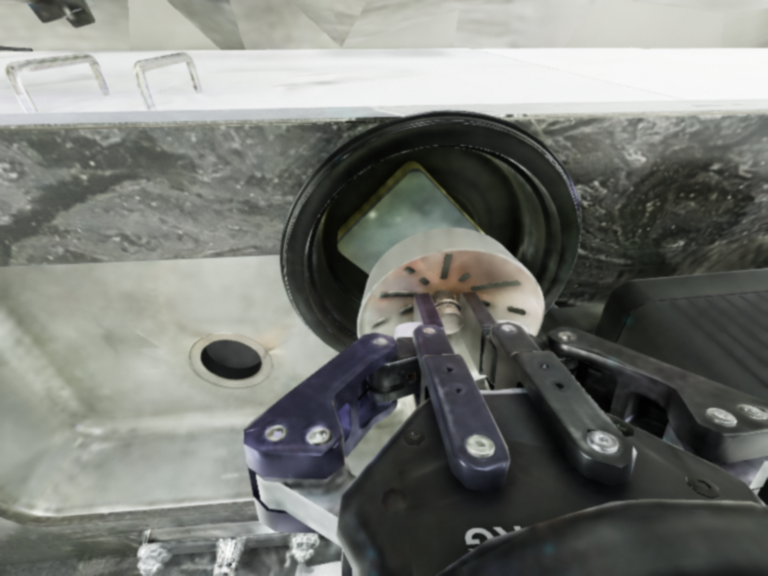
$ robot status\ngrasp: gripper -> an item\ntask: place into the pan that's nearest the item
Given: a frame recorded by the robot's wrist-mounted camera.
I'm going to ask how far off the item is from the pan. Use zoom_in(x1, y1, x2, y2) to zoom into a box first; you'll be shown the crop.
zoom_in(230, 40, 680, 490)
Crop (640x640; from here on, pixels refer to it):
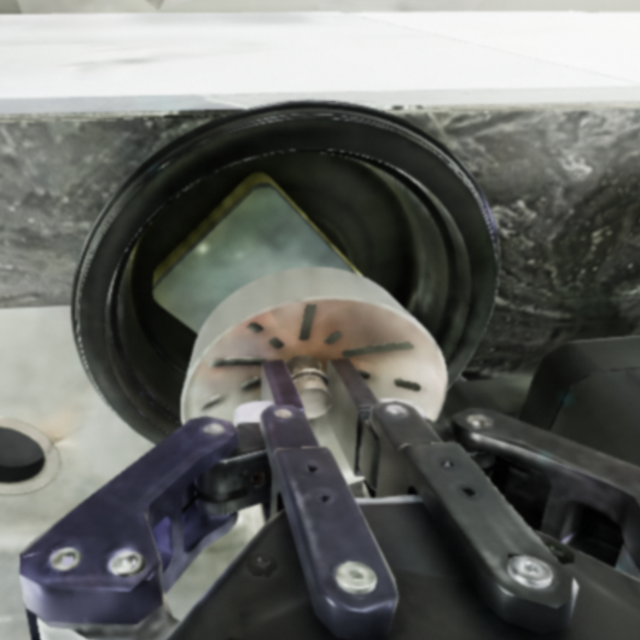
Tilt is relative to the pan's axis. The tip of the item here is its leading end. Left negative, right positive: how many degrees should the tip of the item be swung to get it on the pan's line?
-2.2°
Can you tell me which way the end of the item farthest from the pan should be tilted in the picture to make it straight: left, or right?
Right
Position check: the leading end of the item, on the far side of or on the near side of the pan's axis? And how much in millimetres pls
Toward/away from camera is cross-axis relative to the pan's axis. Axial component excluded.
10 mm to the near side
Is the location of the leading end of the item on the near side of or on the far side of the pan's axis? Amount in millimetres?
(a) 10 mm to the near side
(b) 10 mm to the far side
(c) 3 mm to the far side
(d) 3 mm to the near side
a
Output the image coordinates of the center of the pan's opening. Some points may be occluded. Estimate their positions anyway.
(288, 337)
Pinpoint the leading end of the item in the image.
(300, 364)
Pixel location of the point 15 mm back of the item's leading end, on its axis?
(307, 392)
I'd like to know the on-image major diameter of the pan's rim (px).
375
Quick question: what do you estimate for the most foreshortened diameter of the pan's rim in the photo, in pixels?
302
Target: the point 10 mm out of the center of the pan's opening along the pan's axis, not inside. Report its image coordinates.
(293, 352)
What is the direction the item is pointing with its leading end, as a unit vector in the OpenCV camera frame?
[-0.03, -0.60, 0.80]
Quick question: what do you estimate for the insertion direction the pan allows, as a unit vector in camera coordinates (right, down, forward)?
[-0.08, -0.60, 0.80]
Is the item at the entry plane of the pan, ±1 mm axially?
No
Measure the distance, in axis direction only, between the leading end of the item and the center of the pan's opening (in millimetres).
30
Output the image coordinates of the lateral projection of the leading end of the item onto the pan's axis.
(303, 384)
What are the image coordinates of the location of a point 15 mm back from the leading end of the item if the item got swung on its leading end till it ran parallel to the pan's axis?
(309, 392)
